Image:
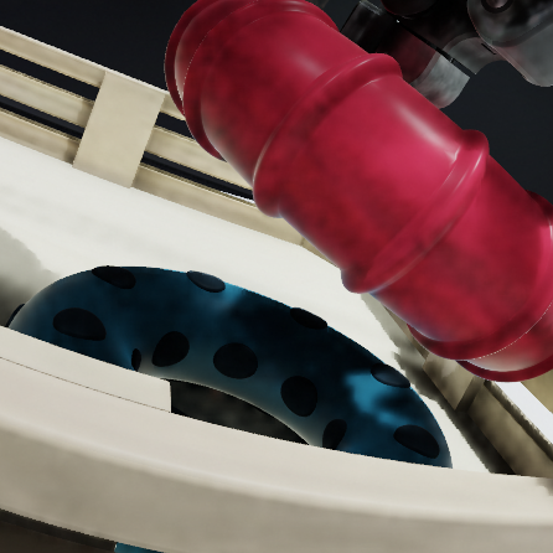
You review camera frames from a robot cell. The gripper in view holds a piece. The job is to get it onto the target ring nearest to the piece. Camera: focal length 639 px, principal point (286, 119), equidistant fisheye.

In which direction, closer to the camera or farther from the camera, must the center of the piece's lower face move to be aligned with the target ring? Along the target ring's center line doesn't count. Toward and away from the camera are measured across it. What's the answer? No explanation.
closer

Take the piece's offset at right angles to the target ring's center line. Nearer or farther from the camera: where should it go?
nearer

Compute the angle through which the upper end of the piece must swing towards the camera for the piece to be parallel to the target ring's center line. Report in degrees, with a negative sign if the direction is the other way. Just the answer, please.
+5

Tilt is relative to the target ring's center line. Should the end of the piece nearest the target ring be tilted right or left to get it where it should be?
right

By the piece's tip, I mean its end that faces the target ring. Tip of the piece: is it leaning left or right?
Left.
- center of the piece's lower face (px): (330, 238)
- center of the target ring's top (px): (257, 353)
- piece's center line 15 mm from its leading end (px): (381, 180)
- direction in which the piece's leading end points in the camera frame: [-0.66, 0.75, 0.02]
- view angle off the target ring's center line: 66°
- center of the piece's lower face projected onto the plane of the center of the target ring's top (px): (278, 354)
